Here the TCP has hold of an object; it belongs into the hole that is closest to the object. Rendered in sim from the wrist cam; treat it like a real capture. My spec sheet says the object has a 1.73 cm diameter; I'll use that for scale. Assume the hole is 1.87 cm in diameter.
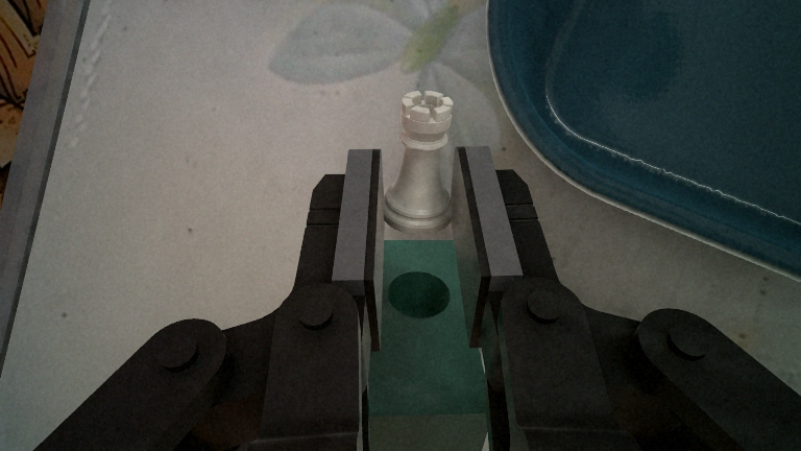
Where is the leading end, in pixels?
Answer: (416, 213)
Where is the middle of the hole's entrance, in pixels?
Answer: (418, 293)
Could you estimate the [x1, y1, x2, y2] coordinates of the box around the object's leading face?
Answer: [380, 193, 452, 237]
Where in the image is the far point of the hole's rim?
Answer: (420, 271)
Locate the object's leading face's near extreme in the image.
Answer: (413, 237)
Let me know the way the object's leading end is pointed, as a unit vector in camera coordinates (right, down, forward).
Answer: [-0.06, 0.78, 0.63]
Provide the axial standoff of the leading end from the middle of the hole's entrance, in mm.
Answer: 34.9
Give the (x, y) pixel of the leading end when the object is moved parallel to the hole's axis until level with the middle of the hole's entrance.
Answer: (408, 311)
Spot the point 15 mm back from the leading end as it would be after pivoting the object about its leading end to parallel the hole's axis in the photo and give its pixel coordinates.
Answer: (420, 159)
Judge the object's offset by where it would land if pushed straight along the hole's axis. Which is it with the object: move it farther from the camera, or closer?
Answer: Move it farther from the camera, 7.3 mm.
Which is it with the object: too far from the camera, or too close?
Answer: Too close to the camera, 7.3 mm.
